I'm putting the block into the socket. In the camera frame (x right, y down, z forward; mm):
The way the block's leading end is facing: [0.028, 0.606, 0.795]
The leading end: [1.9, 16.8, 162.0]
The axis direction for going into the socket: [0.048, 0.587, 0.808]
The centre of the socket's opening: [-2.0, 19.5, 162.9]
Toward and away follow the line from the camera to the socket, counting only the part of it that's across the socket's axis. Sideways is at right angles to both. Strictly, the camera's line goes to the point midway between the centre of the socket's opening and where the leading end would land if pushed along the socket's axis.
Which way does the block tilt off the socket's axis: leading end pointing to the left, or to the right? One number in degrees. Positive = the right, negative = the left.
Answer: -1.3

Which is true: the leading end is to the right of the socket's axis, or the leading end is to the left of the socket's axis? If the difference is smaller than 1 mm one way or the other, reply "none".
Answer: Right

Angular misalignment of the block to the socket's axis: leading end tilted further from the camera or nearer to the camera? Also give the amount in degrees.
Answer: Nearer, 1.2°

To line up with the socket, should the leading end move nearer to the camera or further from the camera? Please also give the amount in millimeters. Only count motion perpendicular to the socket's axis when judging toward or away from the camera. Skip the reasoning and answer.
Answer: Nearer, 1 mm
